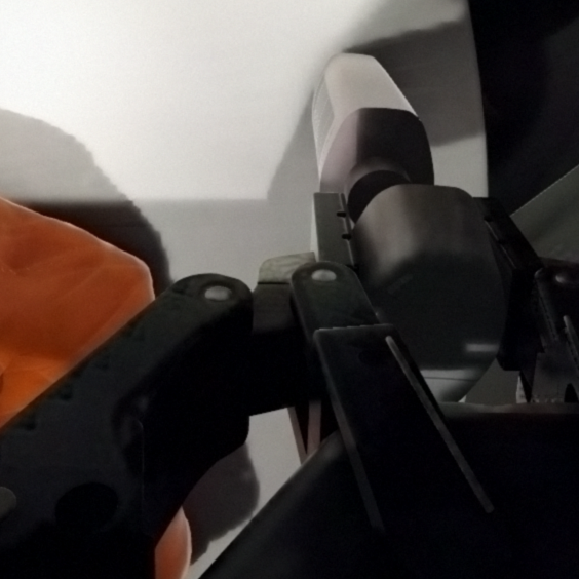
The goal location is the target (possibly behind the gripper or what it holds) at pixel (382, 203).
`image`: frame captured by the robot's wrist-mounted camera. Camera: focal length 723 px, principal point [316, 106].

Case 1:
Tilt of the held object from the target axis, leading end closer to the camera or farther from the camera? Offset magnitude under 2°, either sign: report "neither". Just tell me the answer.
closer
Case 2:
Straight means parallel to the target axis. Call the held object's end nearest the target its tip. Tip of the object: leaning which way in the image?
Right
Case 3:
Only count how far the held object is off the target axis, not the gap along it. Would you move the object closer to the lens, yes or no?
Yes
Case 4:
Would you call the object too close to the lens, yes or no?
No
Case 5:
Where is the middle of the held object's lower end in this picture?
[410, 265]
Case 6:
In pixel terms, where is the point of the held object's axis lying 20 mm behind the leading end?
[425, 339]
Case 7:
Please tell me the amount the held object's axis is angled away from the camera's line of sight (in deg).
46°
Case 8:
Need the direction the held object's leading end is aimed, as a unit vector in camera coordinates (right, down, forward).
[-0.03, -0.54, 0.84]
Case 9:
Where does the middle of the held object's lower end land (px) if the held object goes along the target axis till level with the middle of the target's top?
[393, 215]
